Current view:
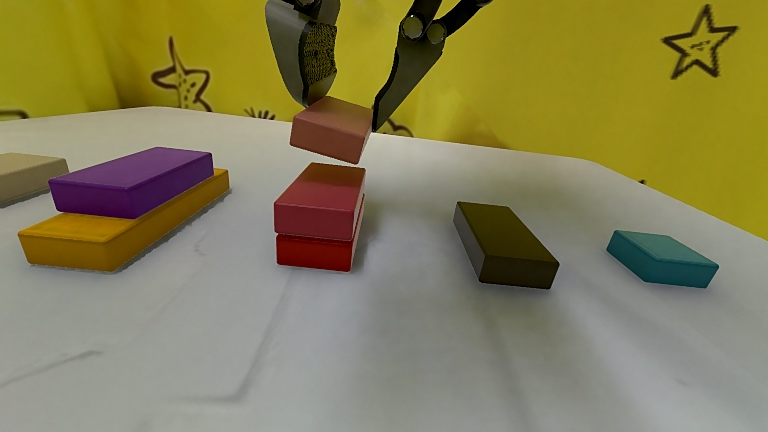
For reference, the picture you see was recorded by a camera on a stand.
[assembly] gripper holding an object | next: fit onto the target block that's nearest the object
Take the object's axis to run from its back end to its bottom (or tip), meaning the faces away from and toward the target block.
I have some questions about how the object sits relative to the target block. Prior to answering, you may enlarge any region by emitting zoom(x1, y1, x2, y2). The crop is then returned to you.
zoom(230, 60, 390, 220)
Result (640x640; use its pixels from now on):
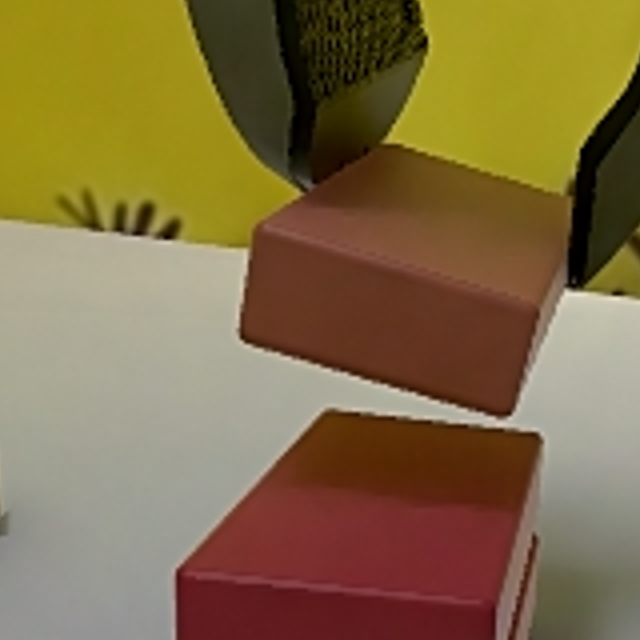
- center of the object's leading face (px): [427, 312]
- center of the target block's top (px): [393, 486]
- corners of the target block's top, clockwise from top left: [320, 404], [546, 430], [500, 606], [164, 569]
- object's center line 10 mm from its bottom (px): [444, 232]
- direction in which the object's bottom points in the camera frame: [-0.28, 0.84, 0.46]
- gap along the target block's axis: 14.7 mm
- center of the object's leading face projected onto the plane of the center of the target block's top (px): [421, 428]
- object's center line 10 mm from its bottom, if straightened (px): [431, 228]
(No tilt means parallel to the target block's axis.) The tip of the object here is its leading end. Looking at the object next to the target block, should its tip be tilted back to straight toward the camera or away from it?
Its tip should be tilted back toward the camera.
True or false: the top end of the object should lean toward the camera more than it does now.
False
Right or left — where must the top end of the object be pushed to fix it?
It must be pushed to the left.
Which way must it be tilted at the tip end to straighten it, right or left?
right
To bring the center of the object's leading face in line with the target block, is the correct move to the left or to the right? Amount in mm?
3.0 mm left
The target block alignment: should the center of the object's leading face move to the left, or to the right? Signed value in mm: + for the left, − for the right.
+3.0
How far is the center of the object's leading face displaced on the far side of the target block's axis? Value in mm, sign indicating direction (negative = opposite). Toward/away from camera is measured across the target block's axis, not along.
+24.1
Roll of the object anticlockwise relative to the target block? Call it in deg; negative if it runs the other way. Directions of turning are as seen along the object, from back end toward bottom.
-1
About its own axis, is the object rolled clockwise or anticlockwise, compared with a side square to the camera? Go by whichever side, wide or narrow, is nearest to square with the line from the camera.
clockwise
